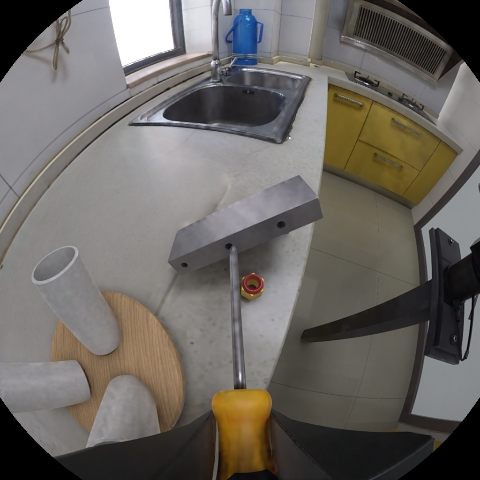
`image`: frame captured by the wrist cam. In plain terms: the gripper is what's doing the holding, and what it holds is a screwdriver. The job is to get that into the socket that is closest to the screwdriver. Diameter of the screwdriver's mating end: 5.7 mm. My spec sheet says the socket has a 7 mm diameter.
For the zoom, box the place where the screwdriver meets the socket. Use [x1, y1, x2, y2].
[180, 200, 280, 300]
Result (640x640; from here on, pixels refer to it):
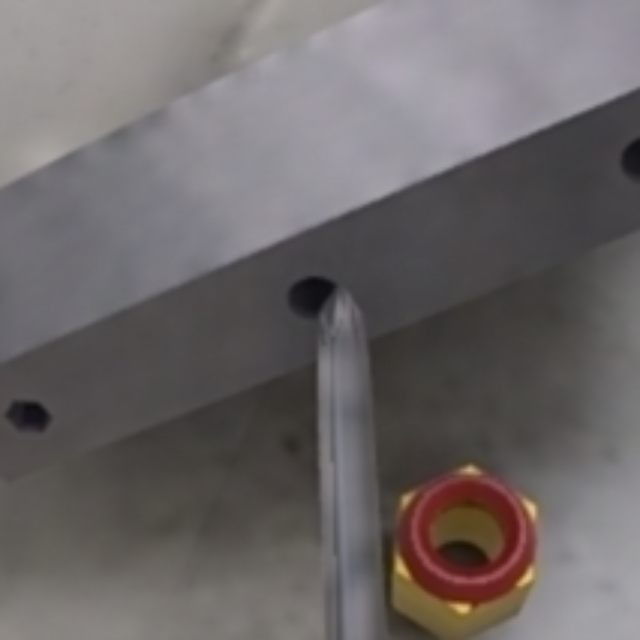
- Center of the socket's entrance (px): (314, 298)
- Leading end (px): (340, 289)
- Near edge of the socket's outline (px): (313, 276)
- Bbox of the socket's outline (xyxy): [286, 276, 342, 319]
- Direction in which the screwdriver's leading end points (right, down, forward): [-0.05, -0.63, 0.78]
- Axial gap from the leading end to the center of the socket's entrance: 4.5 mm
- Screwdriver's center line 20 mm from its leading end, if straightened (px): (346, 409)
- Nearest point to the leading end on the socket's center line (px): (315, 322)
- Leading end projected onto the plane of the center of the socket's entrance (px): (339, 266)

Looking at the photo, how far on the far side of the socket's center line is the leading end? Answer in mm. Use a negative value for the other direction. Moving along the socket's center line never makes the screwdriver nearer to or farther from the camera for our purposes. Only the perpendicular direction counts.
-5.0

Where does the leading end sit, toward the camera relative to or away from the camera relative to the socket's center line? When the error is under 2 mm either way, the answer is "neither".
Toward

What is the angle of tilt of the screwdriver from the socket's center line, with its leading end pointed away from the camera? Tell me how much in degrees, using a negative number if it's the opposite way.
0

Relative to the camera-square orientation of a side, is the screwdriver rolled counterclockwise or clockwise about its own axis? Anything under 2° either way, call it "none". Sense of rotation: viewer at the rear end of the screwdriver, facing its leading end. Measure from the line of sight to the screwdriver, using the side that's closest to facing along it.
Counterclockwise
